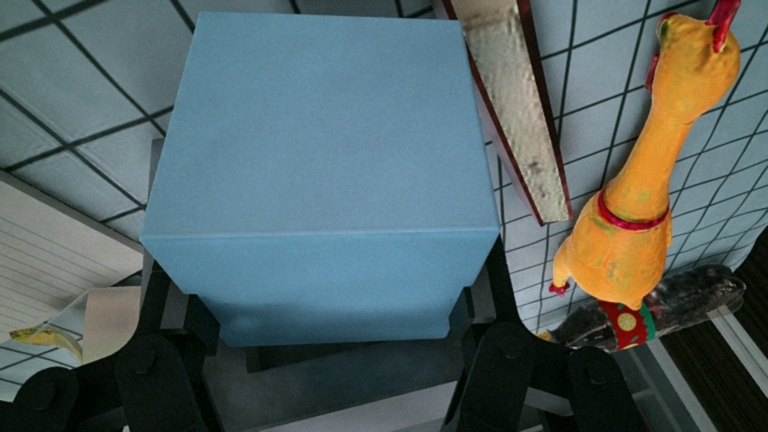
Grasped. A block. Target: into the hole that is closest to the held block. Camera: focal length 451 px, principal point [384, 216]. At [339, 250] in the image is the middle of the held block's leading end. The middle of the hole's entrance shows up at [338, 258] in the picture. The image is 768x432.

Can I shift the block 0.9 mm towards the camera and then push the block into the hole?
Not yet. Swing the block's back end 4° away from the camera, pivoting on its leading end. Twist it 11° counterclockwise, as seen from its back end. Then make that move, and push it straight in.
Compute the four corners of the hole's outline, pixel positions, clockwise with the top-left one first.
[234, 202], [404, 174], [461, 324], [247, 374]
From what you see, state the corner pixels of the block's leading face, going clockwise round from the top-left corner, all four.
[251, 175], [425, 174], [445, 341], [227, 348]
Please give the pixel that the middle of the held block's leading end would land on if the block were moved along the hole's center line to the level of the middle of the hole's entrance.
[339, 256]
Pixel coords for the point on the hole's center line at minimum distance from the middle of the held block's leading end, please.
[338, 252]
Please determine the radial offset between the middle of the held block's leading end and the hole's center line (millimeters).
1.0 mm
